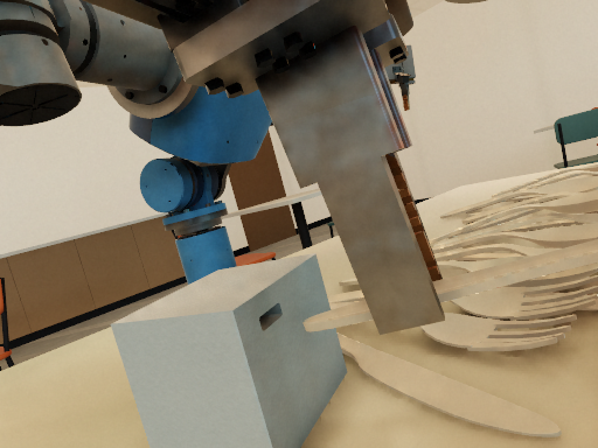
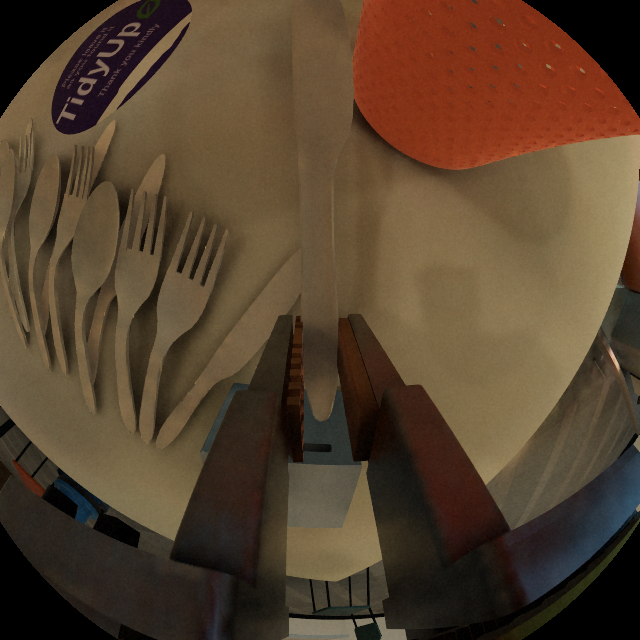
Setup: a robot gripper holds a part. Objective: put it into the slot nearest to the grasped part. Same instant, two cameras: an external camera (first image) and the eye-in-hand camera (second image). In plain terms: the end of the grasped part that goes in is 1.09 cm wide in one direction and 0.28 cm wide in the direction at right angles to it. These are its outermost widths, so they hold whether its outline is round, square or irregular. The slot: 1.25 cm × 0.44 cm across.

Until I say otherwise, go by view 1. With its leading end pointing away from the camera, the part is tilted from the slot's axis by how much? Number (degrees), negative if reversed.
-4

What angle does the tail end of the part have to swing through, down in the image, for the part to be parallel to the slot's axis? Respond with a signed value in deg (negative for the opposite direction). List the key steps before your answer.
Leading end at (305, 325)
50 mm back along its center line: (489, 278)
If it were straight, that would be at (497, 309)
The difference has a component of 32.5 px up in the image
At about 4.39 px/mm, that's 32.5 / 4.39 = 7.4 mm
Its tail end leans asin(7.4 / 50) = 9° that way, so its leading end points down in the image
=> 9

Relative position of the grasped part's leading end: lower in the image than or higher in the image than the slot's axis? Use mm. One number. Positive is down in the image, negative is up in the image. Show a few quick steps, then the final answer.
Leading end at (305, 325), slot at (271, 316)
Gap along the axis ≈ 11.4 mm
Pushed straight in, it lands at (271, 328)
Its miss has a component of 12.1 px down in the image
Scale that way ≈ 3.44 px/mm
Offset = 12.1 / 3.44 = 3.5 mm
=> 3.5
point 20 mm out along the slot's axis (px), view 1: (331, 310)
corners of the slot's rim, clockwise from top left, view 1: (258, 317), (279, 301), (282, 314), (262, 332)
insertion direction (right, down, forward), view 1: [-0.87, 0.19, 0.46]
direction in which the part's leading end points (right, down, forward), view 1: [-0.88, 0.32, 0.36]
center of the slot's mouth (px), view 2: (314, 447)
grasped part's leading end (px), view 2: (322, 419)
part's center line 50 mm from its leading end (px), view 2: (318, 277)
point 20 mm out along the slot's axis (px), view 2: (319, 404)
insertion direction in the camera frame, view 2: [-0.09, 0.95, 0.29]
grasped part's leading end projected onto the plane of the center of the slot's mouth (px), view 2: (319, 442)
